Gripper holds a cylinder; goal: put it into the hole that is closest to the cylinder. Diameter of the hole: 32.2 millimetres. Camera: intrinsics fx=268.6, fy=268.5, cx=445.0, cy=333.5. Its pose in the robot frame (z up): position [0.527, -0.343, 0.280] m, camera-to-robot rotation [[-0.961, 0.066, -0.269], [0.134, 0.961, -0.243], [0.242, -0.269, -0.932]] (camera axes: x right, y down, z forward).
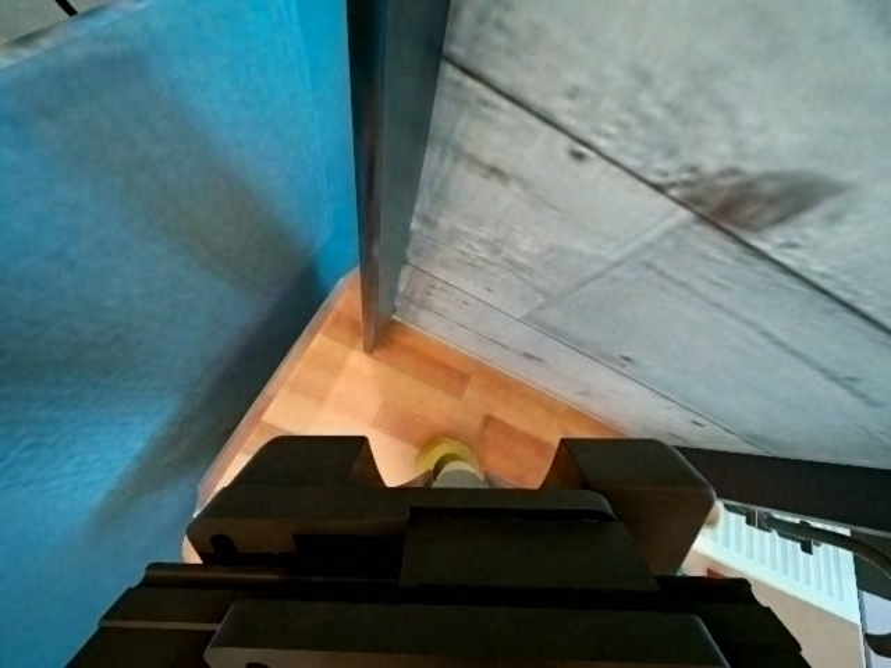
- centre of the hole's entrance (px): x=451, y=473
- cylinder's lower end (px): x=458, y=483
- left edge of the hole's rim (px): x=432, y=474
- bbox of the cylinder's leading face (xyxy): [438, 461, 478, 506]
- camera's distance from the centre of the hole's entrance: 25.3 cm
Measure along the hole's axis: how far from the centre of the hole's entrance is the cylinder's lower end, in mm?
Unclear from this far: about 27 to 53 mm. A closer look would settle it.
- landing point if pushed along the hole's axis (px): x=447, y=474
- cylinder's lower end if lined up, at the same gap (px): x=462, y=482
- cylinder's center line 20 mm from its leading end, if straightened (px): x=466, y=490
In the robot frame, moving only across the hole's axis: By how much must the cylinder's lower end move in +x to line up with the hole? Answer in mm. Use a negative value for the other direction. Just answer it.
-3.1
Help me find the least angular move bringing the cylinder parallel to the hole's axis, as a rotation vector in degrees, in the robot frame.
[-9, -15, 0]
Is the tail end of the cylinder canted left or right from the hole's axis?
left
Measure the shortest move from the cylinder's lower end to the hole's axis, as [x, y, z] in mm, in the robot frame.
[-3.1, 0.4, 0.0]
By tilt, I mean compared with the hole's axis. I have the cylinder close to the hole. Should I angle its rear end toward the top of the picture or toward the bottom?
Bottom
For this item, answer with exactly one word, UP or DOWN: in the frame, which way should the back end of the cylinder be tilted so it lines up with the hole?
DOWN
